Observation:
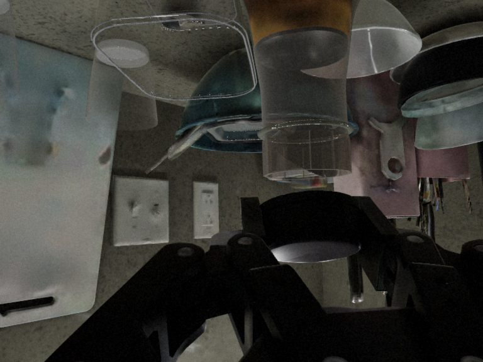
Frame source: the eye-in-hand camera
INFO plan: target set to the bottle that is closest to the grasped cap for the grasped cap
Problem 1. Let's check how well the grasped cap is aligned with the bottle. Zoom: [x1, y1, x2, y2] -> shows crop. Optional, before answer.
[210, 110, 390, 290]
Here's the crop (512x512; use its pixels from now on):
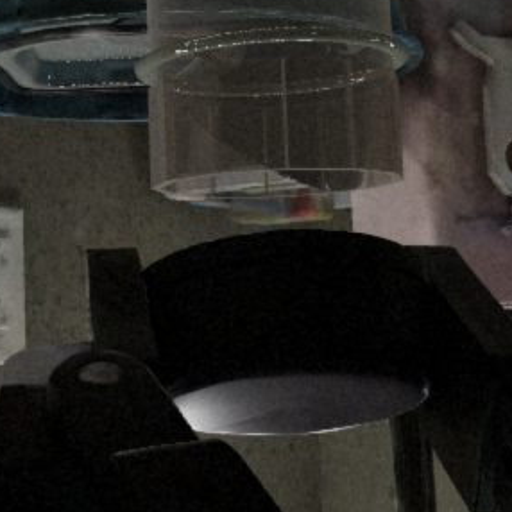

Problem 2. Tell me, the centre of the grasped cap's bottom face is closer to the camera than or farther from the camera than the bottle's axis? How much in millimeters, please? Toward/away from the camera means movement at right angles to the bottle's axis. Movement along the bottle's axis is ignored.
Can't tell exactly from this view: probably between 4.0 mm closer and 6.0 mm farther. A closer look or another angle would help.

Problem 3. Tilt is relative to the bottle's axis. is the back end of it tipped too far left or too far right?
right

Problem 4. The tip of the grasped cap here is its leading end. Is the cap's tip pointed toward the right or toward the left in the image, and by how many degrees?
Toward the left, 3°

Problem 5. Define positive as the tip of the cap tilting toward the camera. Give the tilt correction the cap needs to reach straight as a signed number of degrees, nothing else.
18

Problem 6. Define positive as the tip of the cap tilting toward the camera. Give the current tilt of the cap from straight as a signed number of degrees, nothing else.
-18

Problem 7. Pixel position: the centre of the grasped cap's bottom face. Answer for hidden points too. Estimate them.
(276, 283)

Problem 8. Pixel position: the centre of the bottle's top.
(276, 184)

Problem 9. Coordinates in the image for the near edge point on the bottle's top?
(275, 169)

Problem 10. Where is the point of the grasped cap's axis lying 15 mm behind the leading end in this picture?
(286, 387)

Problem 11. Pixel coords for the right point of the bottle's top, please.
(403, 179)

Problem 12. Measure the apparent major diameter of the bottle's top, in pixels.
250 px

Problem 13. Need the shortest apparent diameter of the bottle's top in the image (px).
28 px

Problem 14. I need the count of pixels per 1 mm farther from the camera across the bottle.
0.8

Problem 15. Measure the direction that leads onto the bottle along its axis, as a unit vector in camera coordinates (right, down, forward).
[-0.02, -0.99, 0.10]

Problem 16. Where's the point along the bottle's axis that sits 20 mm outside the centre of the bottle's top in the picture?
(281, 325)

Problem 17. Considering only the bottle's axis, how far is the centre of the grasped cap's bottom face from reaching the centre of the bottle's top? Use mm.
14.1 mm

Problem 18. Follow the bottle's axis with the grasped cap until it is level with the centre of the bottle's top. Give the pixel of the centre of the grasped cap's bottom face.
(272, 184)

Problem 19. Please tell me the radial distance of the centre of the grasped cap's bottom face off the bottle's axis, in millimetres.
0.6 mm
